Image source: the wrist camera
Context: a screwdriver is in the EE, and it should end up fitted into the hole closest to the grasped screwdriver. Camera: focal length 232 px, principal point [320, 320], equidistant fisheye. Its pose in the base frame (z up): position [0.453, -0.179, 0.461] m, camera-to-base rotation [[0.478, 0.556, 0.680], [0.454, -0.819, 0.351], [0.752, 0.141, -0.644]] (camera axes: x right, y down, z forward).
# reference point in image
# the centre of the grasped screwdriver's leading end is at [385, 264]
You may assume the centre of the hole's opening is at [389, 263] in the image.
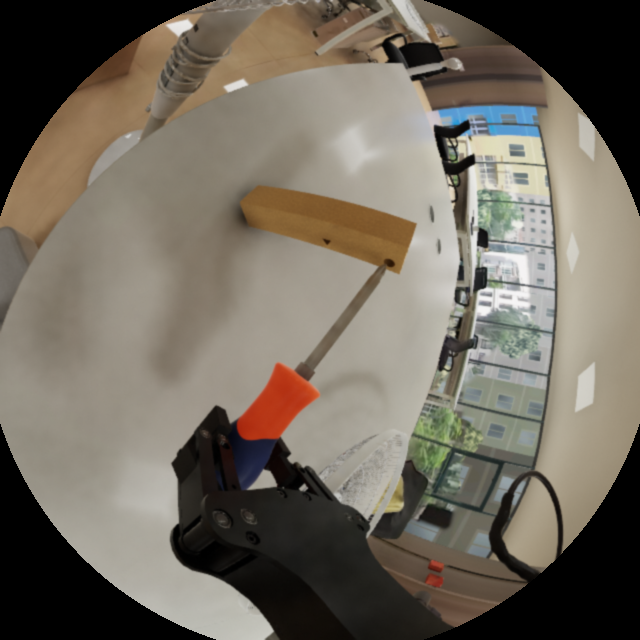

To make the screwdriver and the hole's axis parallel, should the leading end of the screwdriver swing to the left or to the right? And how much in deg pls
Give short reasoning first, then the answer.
Leading end at [385, 264]
50 mm back along its center line: [337, 329]
If it were straight, that would be at [354, 334]
The difference has a component of 17.7 px to the left
At about 1.91 px/mm, that's 17.7 / 1.91 = 9.3 mm
Its tail end leans asin(9.3 / 50) = 11° that way, so its leading end points to the right
So: 11° left

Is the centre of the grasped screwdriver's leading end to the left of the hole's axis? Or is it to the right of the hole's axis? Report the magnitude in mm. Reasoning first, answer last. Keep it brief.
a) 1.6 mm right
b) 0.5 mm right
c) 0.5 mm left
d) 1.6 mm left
Leading end at [385, 264], hole at [389, 263]
Gap along the axis ≈ 4.1 mm
Pushed straight in, it lands at [387, 260]
Its miss has a component of 2.5 px to the left
Scale that way ≈ 1.61 px/mm
Offset = 2.5 / 1.61 = 1.6 mm
So: d

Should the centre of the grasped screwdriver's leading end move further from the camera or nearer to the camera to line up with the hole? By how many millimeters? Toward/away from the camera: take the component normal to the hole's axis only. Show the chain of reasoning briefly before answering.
Leading end at [385, 264], hole at [389, 263]
Gap along the axis ≈ 4.1 mm
Pushed straight in, it lands at [387, 260]
Its miss has a component of 2.1 px nearer to the camera
Scale that way ≈ 1.04 px/mm
Offset = 2.1 / 1.04 = 2.0 mm
So: 2.0 mm further

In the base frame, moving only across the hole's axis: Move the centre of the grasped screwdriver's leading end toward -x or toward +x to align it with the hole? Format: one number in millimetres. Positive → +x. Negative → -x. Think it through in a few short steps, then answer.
Move to the right ≈ 1.6 mm, along [0.55, 0.00, 0.84]
Move further from the camera ≈ 2.0 mm, along [0.84, 0.00, -0.55]
x: 1.6 × 0.55 + 2.0 × 0.84 = 2.6 mm
So: 2.6

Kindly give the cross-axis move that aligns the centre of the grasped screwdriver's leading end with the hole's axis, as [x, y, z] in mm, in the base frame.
[2.6, 0.0, 0.2]

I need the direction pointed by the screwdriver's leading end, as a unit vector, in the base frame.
[-0.01, 0.97, 0.23]

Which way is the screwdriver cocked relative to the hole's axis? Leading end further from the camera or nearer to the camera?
nearer

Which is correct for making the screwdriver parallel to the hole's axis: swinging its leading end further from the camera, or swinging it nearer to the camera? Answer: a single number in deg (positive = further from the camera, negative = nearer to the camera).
8

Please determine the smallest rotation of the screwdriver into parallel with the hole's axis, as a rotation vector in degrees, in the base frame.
[-13, 0, -1]
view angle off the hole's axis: 49°
